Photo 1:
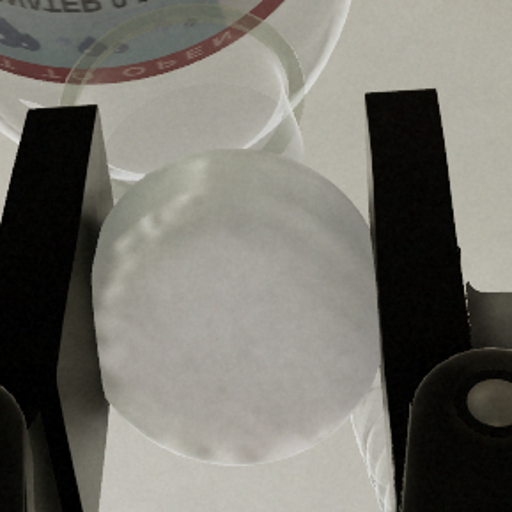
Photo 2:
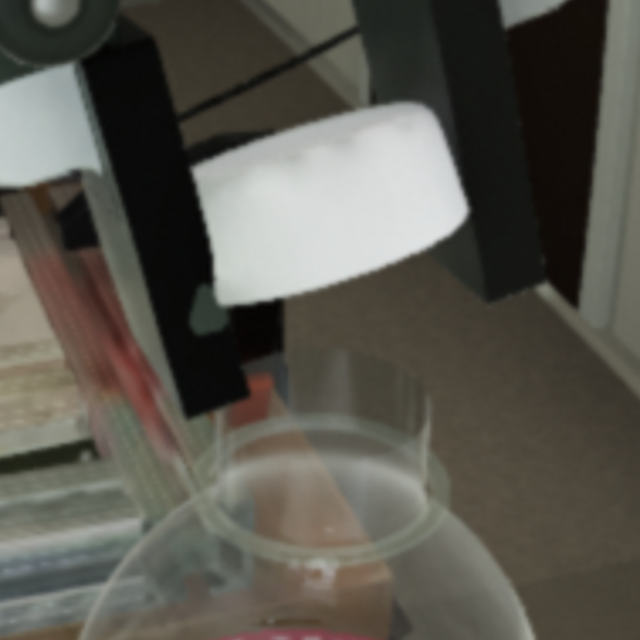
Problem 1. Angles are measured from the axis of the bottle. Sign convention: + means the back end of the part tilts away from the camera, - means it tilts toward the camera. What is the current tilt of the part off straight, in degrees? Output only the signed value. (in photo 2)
+15
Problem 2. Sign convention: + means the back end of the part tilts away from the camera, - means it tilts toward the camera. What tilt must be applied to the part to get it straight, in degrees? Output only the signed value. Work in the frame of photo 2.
-15
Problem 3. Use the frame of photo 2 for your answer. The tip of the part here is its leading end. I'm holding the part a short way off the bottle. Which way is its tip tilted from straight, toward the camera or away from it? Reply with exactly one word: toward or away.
toward
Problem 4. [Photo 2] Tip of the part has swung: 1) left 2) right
2
